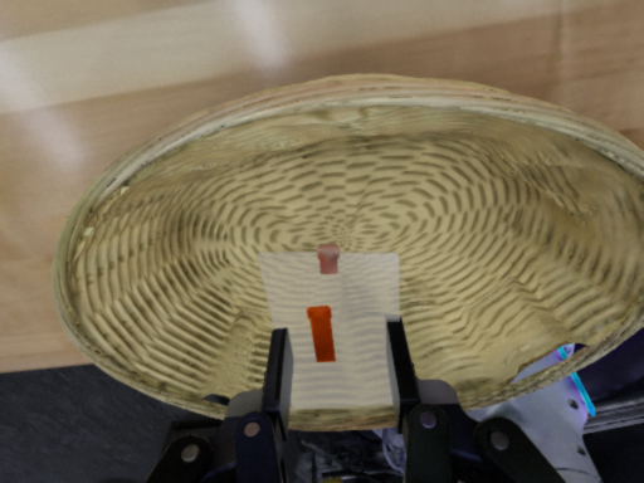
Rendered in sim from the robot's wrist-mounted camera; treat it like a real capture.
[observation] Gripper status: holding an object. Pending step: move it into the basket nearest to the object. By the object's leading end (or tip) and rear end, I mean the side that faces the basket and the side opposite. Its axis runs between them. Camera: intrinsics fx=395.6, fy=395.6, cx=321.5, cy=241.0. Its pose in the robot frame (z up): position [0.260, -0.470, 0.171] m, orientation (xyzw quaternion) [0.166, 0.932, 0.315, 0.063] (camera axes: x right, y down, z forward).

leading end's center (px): [337, 339]
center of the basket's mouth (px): [347, 311]
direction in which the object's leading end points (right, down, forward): [0.04, -0.56, 0.83]
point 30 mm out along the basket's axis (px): [351, 379]
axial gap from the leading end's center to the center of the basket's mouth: 3.9 mm

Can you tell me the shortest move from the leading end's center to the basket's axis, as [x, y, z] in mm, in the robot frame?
[-7.5, -10.1, 0.0]

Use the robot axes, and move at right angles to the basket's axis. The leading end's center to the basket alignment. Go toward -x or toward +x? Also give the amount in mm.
7.5 mm -x

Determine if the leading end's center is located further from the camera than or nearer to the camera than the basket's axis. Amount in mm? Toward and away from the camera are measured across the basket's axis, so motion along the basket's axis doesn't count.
11.8 mm further

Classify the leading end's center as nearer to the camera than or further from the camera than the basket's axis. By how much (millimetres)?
11.8 mm further

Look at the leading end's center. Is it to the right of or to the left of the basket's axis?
left

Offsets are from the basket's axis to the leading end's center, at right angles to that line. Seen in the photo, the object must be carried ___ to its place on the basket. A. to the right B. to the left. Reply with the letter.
A

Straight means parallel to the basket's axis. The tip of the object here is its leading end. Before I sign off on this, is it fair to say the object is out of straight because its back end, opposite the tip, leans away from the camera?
No

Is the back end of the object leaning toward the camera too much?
Yes

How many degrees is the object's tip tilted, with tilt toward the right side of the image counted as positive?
1.6°

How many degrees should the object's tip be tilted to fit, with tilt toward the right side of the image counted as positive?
-1.6°

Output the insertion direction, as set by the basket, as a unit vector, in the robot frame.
[0.00, 0.00, -1.00]

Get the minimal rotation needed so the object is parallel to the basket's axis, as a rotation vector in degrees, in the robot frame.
[-4, 0, 0]
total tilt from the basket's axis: 3.9°
